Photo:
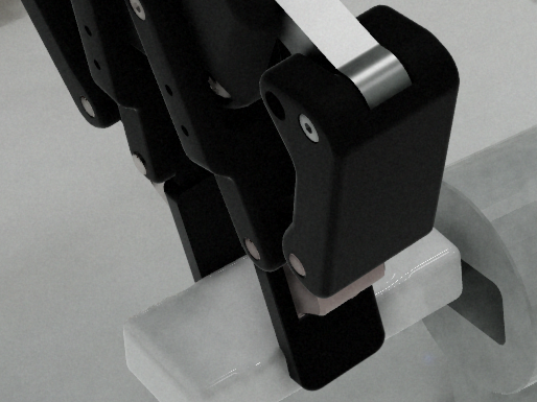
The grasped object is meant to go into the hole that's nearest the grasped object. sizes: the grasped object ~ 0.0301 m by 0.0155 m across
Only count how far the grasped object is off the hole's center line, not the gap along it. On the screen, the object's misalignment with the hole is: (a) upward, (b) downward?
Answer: (a) upward
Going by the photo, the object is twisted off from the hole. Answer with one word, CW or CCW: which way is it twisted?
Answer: CW
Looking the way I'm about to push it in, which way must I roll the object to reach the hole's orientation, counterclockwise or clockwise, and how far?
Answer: Counterclockwise, 9°.
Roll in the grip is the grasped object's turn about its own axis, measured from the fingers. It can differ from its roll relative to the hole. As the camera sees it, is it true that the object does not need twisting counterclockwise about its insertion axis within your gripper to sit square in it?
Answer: No
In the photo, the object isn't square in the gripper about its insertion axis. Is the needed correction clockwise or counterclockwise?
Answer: Counterclockwise
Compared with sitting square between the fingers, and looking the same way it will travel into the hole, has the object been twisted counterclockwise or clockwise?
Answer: clockwise
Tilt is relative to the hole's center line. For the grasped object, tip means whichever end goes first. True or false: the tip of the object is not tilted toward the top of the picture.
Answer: False
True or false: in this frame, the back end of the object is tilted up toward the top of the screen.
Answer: False
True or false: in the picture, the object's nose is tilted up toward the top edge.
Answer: True
